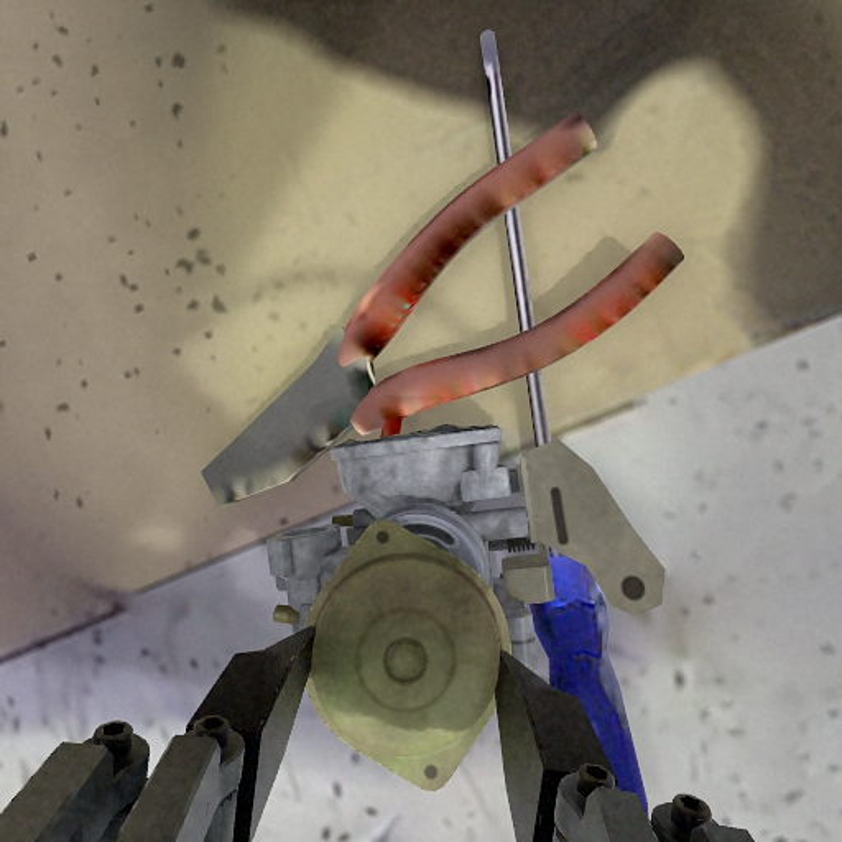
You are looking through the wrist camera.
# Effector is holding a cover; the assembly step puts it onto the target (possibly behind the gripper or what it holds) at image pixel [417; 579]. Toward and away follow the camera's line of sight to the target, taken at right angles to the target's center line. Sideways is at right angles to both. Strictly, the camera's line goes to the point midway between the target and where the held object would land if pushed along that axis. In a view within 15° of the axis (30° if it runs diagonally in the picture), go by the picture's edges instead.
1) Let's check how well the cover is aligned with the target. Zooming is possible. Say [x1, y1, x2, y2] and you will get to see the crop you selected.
[110, 372, 580, 842]
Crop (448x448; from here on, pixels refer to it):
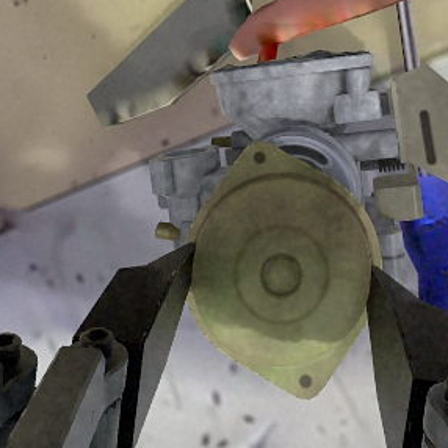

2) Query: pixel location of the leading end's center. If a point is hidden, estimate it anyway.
(282, 265)

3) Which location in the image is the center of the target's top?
(292, 197)

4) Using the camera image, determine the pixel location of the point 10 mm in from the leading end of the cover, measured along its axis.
(281, 273)

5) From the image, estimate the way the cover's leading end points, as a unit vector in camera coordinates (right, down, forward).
[-0.01, 0.16, 0.99]

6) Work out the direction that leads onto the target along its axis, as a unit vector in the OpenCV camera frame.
[0.11, 0.02, 0.99]

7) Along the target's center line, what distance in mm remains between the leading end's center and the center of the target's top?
Can't tell exactly when looking along the axis: roughly 0 to 15 mm. A look from the side would settle it.

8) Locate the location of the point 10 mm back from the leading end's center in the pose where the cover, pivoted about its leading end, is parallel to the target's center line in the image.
(276, 279)

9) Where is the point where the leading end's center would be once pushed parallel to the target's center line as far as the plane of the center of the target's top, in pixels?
(284, 259)

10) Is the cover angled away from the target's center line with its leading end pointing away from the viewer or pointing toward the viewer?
away

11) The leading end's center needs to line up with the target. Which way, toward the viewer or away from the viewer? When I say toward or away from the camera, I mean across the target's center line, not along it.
toward

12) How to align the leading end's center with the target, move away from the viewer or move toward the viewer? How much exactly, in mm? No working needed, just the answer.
toward, 16.3 mm
